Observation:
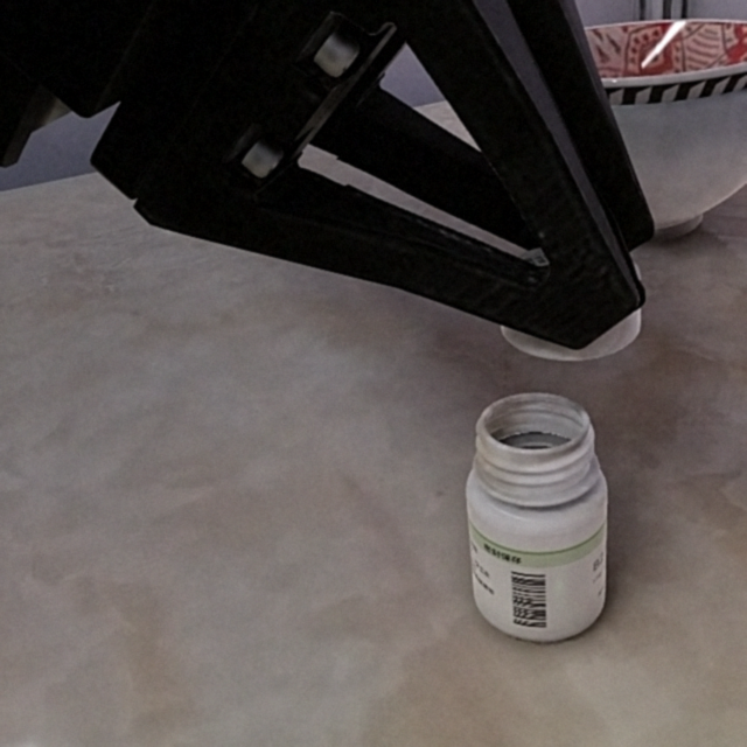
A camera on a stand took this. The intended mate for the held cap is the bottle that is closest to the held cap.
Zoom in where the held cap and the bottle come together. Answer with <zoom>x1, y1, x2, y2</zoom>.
<zoom>380, 280, 720, 620</zoom>
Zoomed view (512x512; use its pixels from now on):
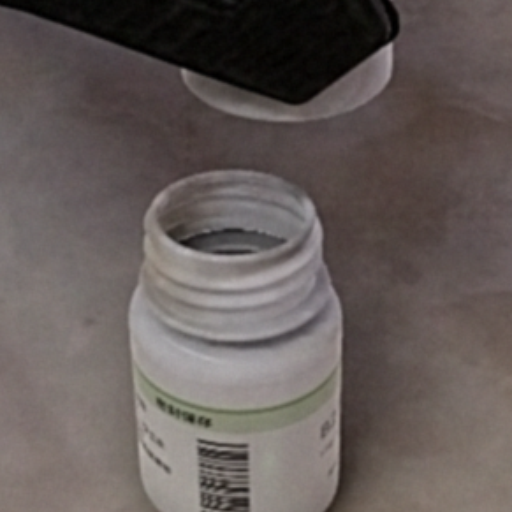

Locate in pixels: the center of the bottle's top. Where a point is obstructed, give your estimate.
(230, 212)

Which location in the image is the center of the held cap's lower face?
(284, 66)

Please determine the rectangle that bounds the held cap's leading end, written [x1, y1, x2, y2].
[182, 17, 391, 122]

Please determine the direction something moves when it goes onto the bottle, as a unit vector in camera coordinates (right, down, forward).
[0.11, 0.86, 0.49]

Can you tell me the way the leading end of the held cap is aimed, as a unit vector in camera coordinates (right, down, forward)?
[0.12, 0.83, 0.54]

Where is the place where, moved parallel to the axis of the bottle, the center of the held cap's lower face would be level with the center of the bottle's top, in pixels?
(285, 189)

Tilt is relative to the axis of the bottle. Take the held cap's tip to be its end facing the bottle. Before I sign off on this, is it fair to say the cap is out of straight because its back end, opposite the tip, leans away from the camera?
No

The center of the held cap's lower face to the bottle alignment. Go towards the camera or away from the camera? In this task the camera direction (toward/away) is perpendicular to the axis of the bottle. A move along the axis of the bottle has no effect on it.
Towards

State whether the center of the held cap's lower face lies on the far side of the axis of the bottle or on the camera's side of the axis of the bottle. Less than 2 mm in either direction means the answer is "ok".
Far side
